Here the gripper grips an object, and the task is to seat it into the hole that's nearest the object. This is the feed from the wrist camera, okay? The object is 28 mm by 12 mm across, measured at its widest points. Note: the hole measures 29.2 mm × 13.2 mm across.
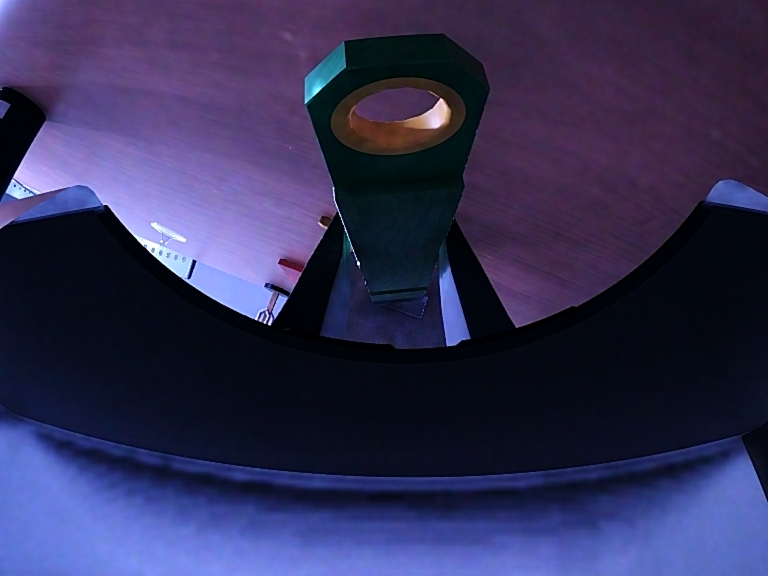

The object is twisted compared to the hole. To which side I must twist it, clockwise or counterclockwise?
Clockwise
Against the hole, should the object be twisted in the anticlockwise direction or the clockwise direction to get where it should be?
clockwise
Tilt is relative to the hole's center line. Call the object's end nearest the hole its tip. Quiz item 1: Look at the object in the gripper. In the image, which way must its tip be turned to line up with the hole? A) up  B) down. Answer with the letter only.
B
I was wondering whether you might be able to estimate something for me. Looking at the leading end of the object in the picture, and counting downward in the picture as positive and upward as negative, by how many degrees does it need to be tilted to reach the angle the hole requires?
+3°
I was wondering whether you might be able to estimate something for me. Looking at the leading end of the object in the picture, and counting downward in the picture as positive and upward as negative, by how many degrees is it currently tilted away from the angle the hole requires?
-3°
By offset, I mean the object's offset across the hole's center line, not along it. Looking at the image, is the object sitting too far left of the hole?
Yes
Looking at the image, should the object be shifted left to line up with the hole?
No
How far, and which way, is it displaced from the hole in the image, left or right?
1.6 mm left
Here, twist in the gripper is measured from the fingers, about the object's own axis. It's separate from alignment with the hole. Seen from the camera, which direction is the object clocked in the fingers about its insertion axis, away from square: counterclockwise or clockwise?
counterclockwise
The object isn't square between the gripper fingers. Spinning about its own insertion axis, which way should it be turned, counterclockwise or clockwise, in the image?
clockwise
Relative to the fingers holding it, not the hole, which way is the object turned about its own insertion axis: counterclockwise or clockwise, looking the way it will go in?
Counterclockwise
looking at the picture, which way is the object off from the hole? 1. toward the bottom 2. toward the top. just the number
2
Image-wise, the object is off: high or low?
High
